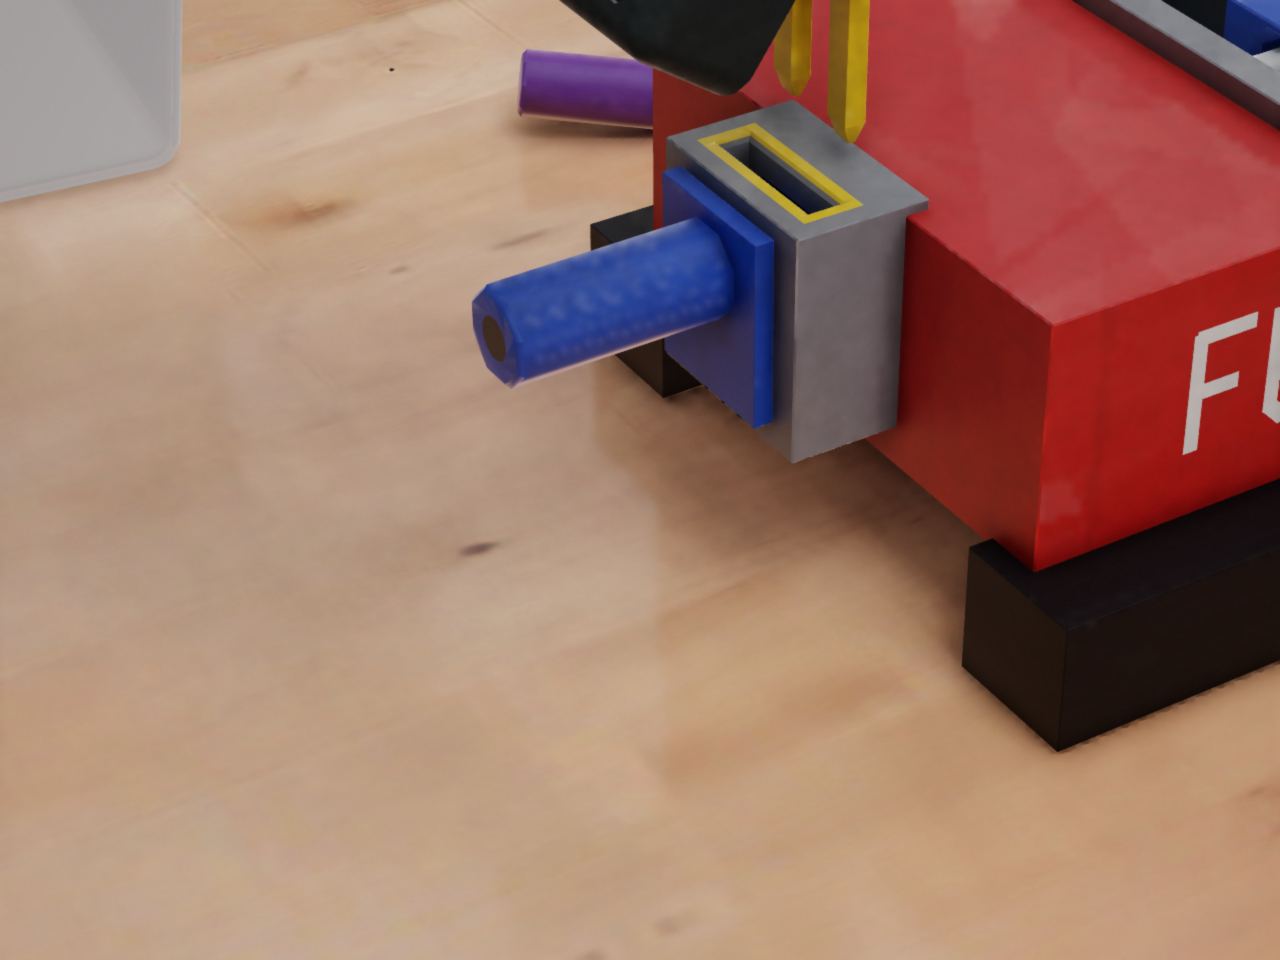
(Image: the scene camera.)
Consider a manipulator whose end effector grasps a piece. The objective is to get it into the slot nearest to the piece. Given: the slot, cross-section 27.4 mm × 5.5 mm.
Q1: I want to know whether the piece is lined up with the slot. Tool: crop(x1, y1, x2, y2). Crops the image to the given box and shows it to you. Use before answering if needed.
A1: crop(710, 0, 1050, 340)
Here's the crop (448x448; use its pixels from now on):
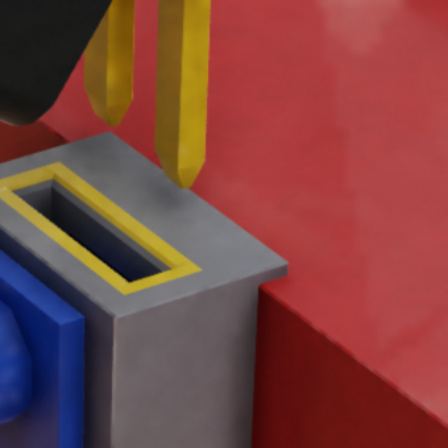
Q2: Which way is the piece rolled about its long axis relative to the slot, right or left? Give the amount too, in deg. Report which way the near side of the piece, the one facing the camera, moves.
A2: left, 4°
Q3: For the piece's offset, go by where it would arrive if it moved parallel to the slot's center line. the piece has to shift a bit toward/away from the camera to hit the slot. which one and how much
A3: toward, 14.7 mm
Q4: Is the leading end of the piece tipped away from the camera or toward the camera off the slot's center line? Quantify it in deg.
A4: 0°
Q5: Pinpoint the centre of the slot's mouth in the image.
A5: (90, 226)
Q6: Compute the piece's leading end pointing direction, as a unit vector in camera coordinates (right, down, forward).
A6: [0.01, 0.82, 0.57]
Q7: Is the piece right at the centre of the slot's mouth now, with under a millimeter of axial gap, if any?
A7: no
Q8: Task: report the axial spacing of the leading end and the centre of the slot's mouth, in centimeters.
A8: 0.34 cm
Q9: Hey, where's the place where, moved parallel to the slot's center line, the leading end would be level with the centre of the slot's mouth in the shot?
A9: (142, 173)
